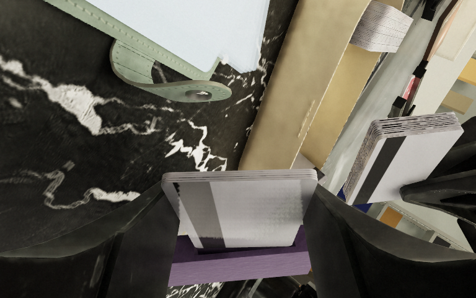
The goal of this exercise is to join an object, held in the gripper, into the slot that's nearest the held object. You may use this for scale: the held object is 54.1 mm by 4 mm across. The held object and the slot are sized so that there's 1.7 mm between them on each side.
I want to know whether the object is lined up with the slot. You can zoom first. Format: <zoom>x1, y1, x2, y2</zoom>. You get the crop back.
<zoom>130, 50, 350, 270</zoom>
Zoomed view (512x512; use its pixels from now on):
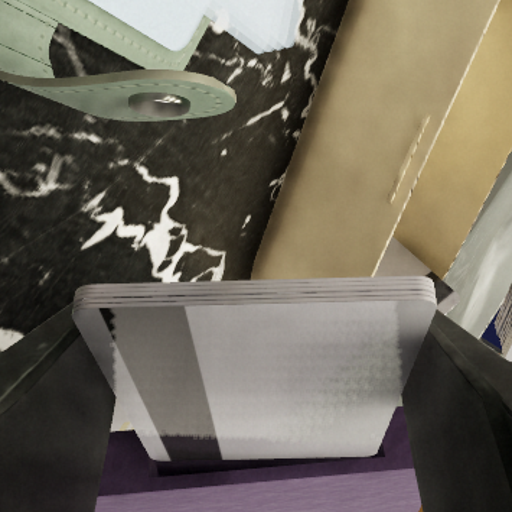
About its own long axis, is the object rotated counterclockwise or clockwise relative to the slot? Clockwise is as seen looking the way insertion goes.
clockwise
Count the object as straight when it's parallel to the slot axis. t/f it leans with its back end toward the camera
true
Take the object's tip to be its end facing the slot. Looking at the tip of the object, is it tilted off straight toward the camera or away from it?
Away
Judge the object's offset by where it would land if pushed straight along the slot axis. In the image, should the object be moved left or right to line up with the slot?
Right
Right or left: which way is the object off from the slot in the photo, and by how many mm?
Left, 1 mm
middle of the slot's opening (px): [266, 452]
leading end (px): [263, 450]
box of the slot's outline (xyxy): [149, 428, 385, 477]
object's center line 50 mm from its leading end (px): [258, 378]
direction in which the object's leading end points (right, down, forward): [0.03, 0.52, 0.85]
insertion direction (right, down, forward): [0.03, 0.61, 0.79]
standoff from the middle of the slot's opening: 2 mm
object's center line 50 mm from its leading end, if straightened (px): [259, 351]
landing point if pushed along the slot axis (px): [263, 453]
